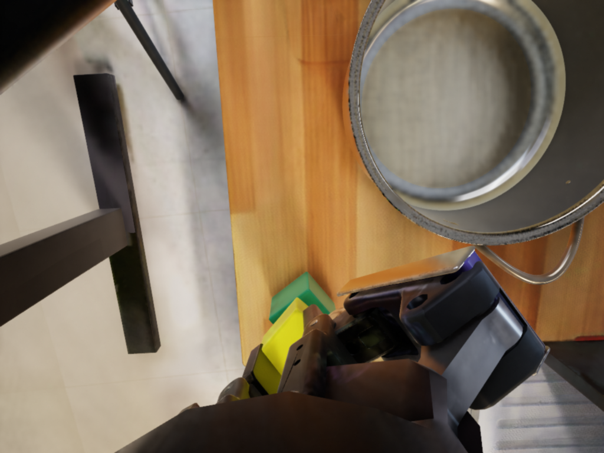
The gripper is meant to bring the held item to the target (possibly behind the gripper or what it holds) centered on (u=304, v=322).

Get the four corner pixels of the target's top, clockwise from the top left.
[268, 319], [308, 289], [340, 326], [300, 355]
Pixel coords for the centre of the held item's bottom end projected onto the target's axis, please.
[304, 326]
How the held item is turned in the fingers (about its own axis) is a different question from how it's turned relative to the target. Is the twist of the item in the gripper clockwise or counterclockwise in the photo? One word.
counterclockwise
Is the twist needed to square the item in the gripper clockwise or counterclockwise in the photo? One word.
clockwise
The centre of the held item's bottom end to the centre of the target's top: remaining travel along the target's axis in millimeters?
4.4 mm
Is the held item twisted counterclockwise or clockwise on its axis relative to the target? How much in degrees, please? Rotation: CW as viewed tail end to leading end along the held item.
10.8° counterclockwise
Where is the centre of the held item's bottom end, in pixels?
[300, 333]
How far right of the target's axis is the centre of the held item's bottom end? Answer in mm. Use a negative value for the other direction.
-2.8
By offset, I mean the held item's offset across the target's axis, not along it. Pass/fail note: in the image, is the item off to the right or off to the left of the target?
Off to the left
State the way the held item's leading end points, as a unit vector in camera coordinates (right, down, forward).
[0.00, -0.01, 1.00]
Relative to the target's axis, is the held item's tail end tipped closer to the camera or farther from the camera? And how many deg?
12.6° closer
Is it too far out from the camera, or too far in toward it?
Too far out from the camera, 3.8 mm.
